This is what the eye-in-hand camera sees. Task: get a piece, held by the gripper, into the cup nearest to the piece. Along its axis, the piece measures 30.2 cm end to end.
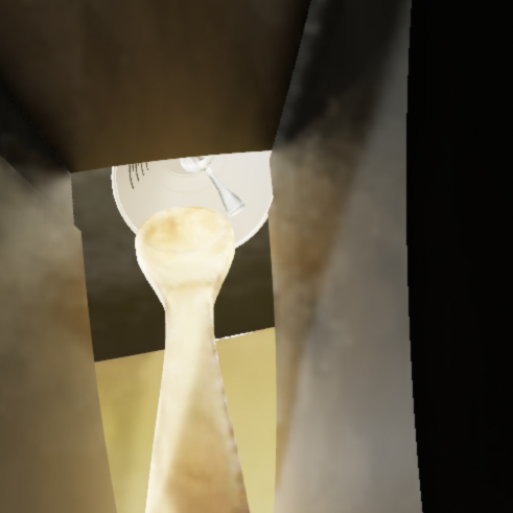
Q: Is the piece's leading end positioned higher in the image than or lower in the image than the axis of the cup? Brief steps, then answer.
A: Leading end at [182, 211], cup at [196, 179]
Gap along the axis ≈ 9.0 mm
Pushed straight in, it lands at [181, 207]
Its miss has a component of 28.2 px toward the bottom of the picture
Scale that way ≈ 1.68 px/mm
Offset = 28.2 / 1.68 = 16.8 mm
=> lower
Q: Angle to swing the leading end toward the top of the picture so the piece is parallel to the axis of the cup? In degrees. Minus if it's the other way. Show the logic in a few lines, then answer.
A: Leading end at [182, 211]
50 mm back along its center line: [183, 242]
If it were straight, that would be at [185, 238]
The difference has a component of 3.6 px toward the bottom of the picture
At about 2.14 px/mm, that's 3.6 / 2.14 = 1.7 mm
Its back end leans asin(1.7 / 50) = 2° that way, so its leading end points toward the top of the picture
=> -2
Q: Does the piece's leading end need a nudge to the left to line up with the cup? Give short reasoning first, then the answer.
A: Leading end at [182, 211], cup at [196, 179]
Gap along the axis ≈ 9.0 mm
Pushed straight in, it lands at [181, 207]
Its miss has a component of 14.8 px to the left
Scale that way ≈ 1.73 px/mm
Offset = 14.8 / 1.73 = 8.6 mm
=> no
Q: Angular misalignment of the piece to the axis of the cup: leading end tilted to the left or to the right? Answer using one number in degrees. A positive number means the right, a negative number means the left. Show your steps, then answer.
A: Leading end at [182, 211]
50 mm back along its center line: [183, 242]
If it were straight, that would be at [185, 238]
The difference has a component of 2.0 px to the left
At about 2.25 px/mm, that's 2.0 / 2.25 = 0.9 mm
Its back end leans asin(0.9 / 50) = 1° that way, so its leading end points to the right
=> 1
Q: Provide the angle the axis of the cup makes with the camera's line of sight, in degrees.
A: 10
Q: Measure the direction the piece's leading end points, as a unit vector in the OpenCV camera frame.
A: [0.02, -0.46, 0.89]
